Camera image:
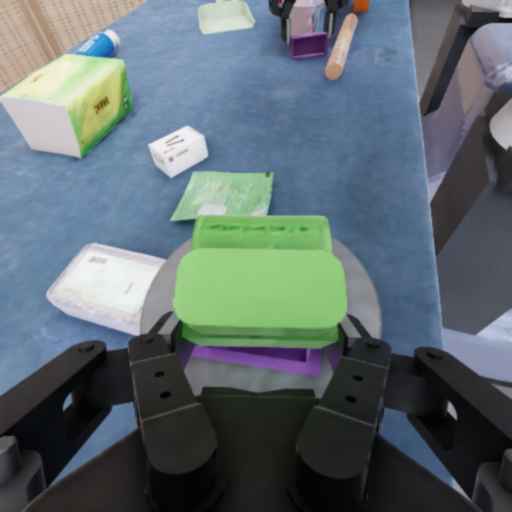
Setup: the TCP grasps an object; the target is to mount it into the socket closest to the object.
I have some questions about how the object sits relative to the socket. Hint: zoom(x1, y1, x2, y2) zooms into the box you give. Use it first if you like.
zoom(110, 70, 390, 350)
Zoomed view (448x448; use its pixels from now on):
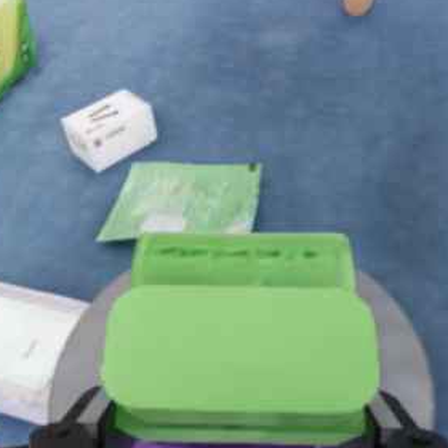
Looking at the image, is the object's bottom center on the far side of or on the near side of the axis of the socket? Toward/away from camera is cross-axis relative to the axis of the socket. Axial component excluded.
Near side
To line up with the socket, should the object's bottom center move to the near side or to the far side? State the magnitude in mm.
Far side, 4.0 mm
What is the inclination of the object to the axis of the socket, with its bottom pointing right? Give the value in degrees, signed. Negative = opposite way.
-1
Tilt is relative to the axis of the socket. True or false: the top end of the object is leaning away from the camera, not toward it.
False
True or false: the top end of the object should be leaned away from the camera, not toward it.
True
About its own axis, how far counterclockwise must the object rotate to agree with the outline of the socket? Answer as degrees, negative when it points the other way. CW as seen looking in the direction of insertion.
-8
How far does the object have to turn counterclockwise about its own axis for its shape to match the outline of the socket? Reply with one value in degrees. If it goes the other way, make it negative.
-8
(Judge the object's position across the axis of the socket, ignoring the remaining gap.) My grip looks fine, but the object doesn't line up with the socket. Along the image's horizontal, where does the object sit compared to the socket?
To the right of it.
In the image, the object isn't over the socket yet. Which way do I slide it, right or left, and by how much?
Left, 2.3 mm
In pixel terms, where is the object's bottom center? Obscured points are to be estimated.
x=241, y=348
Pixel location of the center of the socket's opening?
x=237, y=369
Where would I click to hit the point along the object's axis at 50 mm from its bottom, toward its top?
x=240, y=293
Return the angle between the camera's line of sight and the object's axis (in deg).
16 degrees
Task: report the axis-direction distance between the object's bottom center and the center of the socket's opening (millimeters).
21.7 mm
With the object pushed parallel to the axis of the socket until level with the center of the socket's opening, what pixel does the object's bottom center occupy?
x=244, y=377
